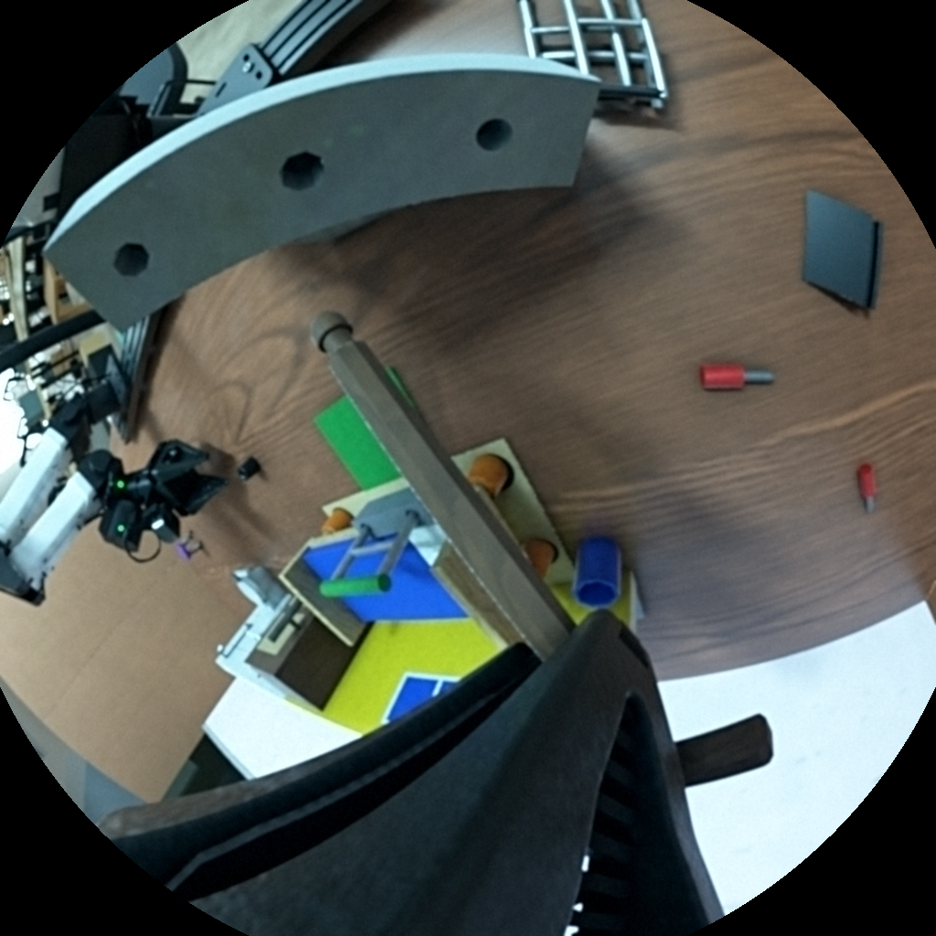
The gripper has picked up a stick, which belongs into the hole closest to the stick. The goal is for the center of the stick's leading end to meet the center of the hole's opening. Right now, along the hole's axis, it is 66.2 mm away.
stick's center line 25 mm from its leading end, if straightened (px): (350, 423)
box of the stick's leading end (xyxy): [308, 307, 338, 333]
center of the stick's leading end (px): (323, 320)
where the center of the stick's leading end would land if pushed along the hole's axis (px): (298, 189)

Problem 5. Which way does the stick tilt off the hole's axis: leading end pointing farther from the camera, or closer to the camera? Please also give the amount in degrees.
2° closer
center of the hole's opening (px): (302, 171)

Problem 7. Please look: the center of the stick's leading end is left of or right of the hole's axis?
left

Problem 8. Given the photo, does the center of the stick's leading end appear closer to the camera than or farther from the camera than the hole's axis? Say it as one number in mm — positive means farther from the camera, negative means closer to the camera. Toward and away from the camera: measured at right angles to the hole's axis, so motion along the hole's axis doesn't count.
+6.6

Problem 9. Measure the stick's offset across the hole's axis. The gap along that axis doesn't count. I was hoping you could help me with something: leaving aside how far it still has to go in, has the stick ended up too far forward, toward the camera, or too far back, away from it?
back

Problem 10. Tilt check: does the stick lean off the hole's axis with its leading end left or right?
left

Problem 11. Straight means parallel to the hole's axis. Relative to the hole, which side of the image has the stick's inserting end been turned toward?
Left
